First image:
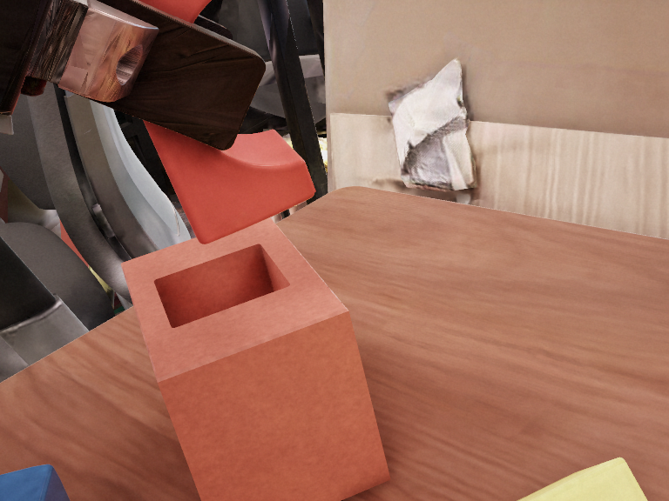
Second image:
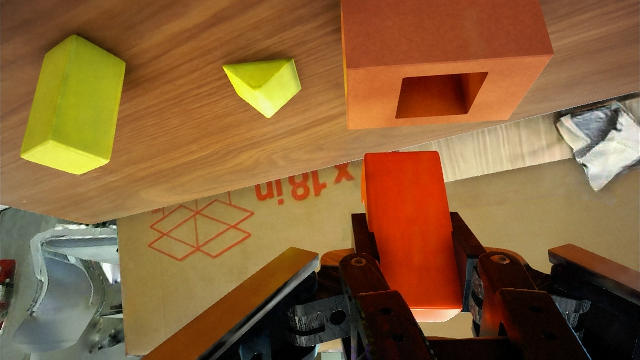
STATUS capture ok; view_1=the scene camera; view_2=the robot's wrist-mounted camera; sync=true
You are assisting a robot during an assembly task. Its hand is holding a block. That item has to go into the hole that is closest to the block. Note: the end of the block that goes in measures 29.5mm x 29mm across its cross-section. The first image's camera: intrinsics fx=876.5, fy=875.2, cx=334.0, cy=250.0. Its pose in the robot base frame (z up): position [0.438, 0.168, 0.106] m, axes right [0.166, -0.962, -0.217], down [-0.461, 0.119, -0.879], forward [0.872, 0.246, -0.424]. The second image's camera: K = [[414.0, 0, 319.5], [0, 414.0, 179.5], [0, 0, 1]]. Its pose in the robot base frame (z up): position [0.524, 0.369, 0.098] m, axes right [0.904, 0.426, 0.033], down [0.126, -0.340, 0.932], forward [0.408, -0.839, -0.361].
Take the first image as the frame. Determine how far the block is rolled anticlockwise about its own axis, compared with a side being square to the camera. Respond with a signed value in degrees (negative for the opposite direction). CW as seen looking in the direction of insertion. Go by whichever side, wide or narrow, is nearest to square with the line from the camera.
4
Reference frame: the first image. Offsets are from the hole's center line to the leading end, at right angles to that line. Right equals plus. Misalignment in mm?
13 mm
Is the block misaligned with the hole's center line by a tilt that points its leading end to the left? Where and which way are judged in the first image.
no
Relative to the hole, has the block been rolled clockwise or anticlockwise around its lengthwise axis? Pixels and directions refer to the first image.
clockwise
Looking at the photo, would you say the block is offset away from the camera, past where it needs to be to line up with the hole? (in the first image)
No
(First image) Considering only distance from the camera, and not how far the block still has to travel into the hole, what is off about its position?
It is too close to the camera
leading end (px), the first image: (247, 202)
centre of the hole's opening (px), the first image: (219, 282)
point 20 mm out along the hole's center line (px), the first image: (198, 216)
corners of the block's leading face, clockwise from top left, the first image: (183, 206), (287, 161), (319, 197), (202, 249)
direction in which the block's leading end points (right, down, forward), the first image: [0.31, 0.84, 0.45]
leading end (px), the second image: (396, 167)
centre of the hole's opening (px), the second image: (437, 97)
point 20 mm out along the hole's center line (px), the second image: (444, 140)
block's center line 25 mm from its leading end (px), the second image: (402, 223)
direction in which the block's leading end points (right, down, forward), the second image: [-0.01, -0.89, 0.46]
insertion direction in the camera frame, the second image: [-0.03, -0.93, 0.36]
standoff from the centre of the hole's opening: 26 mm
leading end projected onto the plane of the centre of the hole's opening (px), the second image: (390, 113)
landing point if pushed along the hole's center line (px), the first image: (274, 296)
